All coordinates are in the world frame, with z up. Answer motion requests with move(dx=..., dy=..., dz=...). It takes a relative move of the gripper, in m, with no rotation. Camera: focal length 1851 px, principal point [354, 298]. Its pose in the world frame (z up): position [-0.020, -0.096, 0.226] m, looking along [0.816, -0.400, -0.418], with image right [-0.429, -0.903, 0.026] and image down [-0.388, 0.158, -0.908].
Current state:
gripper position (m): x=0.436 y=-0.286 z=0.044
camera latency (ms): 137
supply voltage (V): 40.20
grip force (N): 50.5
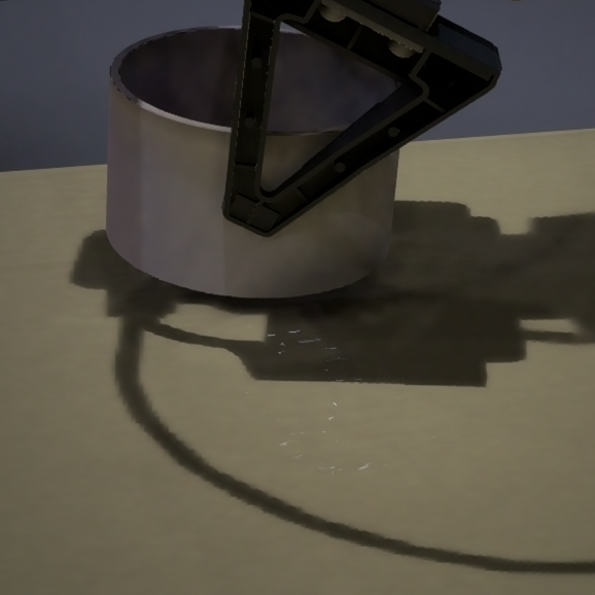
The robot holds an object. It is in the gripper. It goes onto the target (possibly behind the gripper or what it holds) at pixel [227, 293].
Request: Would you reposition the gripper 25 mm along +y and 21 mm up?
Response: move(dx=0.000, dy=0.025, dz=0.021)
